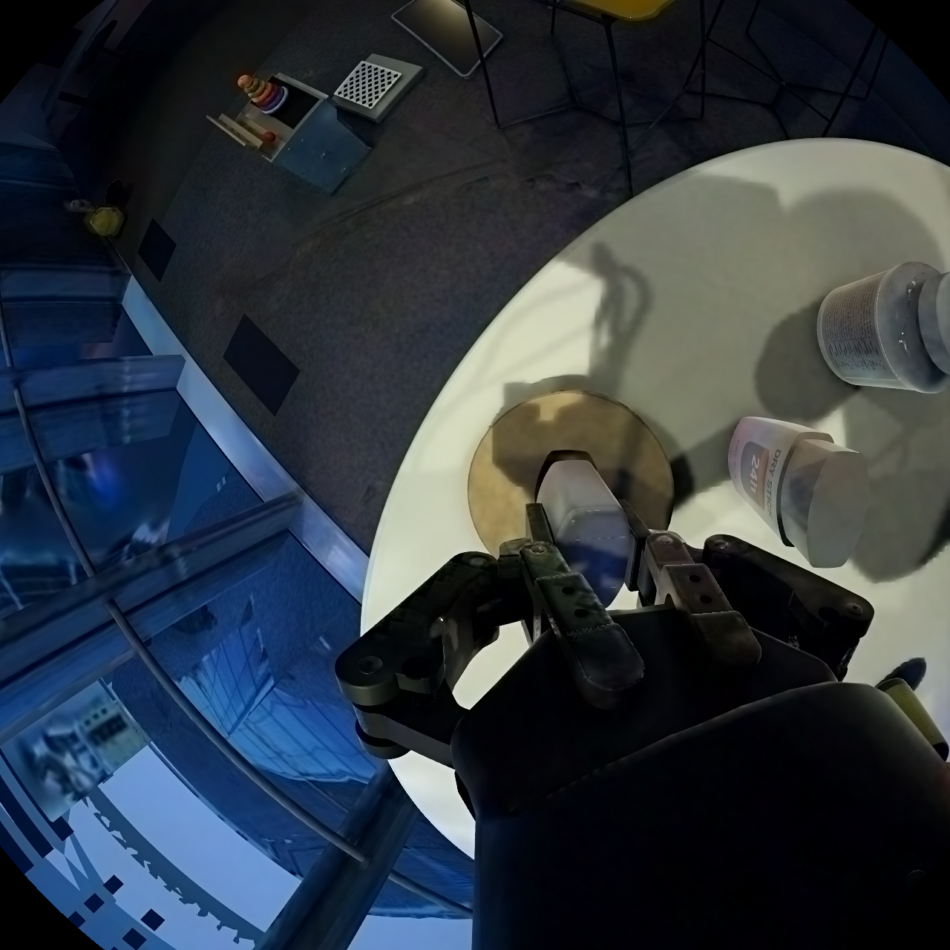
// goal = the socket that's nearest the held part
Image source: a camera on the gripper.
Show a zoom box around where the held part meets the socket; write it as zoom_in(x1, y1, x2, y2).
zoom_in(440, 380, 690, 630)
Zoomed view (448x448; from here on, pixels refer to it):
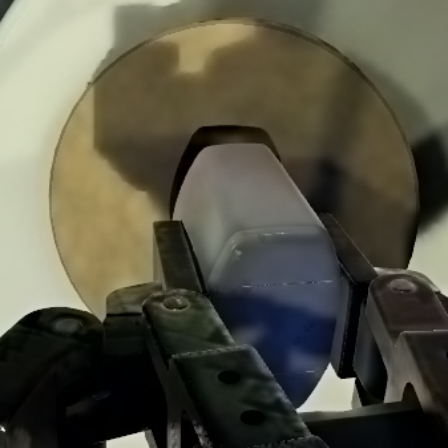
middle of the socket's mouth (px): (229, 213)
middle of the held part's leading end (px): (230, 230)
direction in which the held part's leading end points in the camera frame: [0.01, -0.41, 0.91]
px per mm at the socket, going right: 3.7
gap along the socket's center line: 22.8 mm
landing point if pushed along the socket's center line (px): (238, 204)
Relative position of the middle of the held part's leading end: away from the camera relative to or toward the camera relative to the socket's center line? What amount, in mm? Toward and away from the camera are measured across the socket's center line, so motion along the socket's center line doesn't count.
toward, 3.3 mm
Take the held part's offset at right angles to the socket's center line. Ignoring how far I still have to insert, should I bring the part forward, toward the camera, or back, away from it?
I should bring it back.
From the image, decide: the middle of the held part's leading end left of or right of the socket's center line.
right
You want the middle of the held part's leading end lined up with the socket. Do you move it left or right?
left
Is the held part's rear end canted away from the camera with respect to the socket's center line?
yes
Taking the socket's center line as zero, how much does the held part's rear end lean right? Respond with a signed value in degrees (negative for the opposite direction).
19
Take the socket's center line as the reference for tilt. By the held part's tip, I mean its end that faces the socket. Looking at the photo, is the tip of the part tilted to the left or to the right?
To the left.
